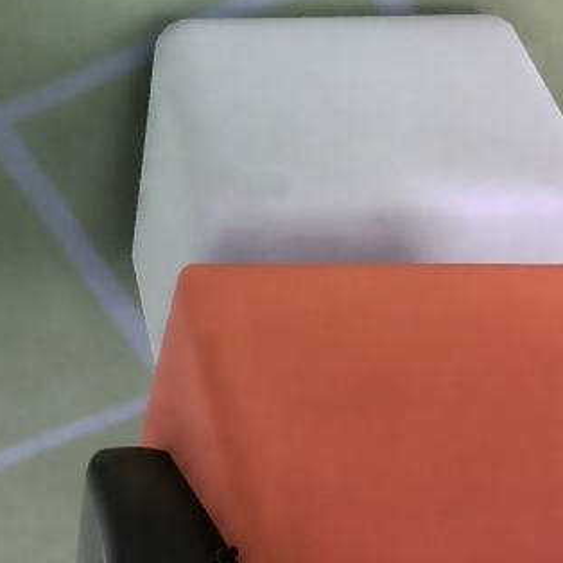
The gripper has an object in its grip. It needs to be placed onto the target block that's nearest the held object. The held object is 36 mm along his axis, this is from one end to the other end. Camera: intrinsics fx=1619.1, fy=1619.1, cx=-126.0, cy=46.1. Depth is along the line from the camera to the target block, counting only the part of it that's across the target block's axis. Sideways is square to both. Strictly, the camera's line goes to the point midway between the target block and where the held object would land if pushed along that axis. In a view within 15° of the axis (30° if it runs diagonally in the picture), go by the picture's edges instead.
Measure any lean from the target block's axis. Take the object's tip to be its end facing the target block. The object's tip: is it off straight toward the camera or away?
Toward, by 4°.

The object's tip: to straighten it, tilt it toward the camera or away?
Away, by 4°.

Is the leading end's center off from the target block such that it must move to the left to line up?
no

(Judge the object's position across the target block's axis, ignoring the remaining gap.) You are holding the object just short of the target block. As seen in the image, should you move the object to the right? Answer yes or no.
Yes
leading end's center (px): (366,407)

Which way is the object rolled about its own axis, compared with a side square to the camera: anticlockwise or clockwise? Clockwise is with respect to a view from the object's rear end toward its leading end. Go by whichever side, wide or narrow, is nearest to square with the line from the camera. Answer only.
clockwise
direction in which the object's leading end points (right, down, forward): [-0.03, -0.66, 0.75]

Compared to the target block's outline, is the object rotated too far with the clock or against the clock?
with

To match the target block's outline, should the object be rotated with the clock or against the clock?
against
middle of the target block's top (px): (382,341)
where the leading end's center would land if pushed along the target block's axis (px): (327,289)

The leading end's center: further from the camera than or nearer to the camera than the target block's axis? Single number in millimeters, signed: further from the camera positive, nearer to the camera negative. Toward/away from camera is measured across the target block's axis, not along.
-8.1

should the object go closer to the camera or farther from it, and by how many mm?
farther from the camera, 8.1 mm
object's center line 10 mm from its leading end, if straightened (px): (402,513)
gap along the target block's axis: 12.8 mm
